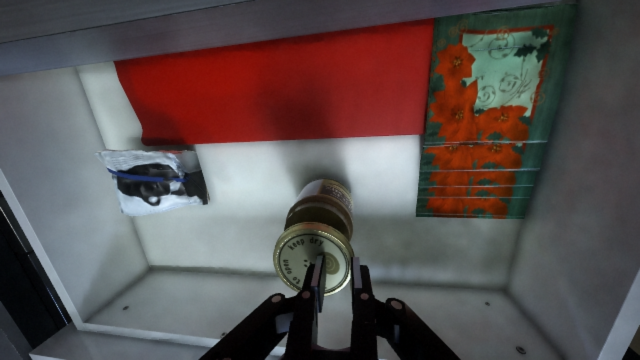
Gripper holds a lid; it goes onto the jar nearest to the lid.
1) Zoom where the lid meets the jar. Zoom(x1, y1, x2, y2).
zoom(250, 170, 380, 300)
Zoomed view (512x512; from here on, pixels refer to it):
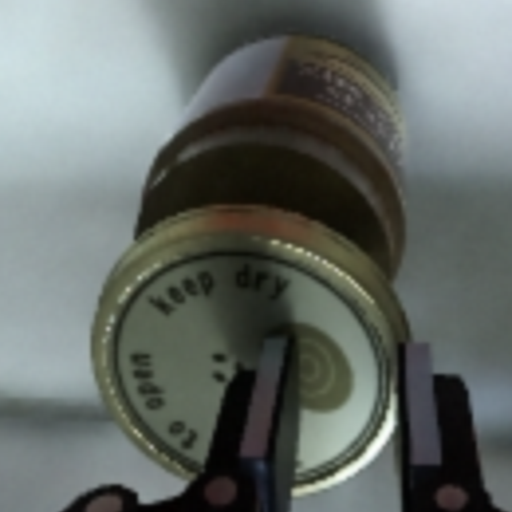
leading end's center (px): (251, 346)
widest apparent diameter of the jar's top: 264 px
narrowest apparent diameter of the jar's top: 222 px
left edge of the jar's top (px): (134, 224)
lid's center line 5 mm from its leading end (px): (247, 361)
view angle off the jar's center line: 34°
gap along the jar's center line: 22.8 mm
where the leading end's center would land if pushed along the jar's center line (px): (267, 288)
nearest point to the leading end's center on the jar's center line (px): (243, 318)
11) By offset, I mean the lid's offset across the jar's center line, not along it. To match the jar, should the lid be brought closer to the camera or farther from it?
Closer
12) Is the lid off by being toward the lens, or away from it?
Away from the lens, 6.8 mm.
